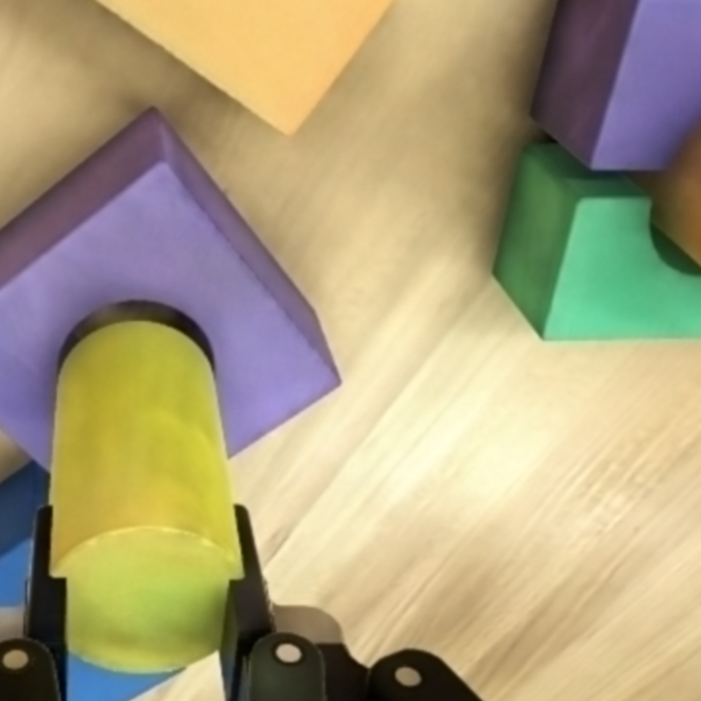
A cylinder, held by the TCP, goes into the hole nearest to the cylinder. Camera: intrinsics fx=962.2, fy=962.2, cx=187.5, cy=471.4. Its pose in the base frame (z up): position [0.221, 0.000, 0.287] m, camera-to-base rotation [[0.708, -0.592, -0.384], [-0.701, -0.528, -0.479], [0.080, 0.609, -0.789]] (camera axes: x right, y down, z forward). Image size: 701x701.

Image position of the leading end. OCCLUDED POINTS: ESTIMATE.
[136, 388]
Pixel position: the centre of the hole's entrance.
[136, 371]
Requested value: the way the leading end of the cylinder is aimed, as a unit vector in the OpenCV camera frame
[-0.07, -0.61, 0.79]
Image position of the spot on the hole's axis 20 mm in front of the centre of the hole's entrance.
[139, 416]
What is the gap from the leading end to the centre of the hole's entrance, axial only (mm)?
5.0
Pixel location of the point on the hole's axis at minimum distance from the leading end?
[137, 382]
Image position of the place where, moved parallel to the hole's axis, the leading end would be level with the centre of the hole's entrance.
[135, 377]
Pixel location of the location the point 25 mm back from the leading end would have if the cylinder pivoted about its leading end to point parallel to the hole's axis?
[140, 448]
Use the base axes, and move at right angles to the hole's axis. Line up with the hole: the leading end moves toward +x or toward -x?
+x
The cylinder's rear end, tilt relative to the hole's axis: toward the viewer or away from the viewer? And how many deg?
0°
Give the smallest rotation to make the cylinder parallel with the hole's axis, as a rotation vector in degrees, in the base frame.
[0, 1, 0]
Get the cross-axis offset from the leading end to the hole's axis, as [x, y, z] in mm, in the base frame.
[1.5, 1.0, 0.0]
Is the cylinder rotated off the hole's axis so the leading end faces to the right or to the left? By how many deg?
1° right
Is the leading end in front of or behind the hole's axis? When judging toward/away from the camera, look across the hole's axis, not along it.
Behind
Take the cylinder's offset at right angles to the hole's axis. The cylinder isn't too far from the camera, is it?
Yes, it is.
